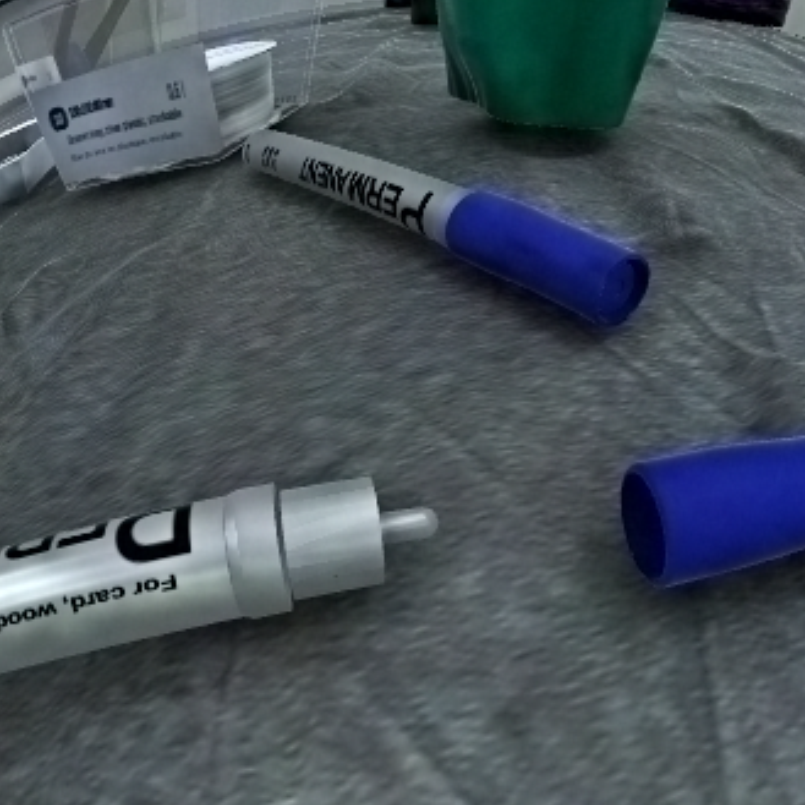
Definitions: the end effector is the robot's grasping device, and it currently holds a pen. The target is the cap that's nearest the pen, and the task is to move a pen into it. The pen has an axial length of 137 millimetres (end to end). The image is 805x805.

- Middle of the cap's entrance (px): (642, 526)
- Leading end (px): (437, 520)
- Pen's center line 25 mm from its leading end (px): (237, 555)
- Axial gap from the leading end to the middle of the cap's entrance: 24.9 mm
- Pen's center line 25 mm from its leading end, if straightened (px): (245, 574)
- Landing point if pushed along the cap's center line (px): (625, 477)

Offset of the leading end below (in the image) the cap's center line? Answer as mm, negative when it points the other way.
-6.7

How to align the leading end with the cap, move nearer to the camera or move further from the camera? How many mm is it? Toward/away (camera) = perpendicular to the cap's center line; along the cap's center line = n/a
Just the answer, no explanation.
2.3 mm nearer

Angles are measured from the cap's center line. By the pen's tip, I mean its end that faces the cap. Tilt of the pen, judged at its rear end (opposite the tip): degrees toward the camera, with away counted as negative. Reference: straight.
7.0°

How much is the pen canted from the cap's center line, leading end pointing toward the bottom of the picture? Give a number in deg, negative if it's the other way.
5.2
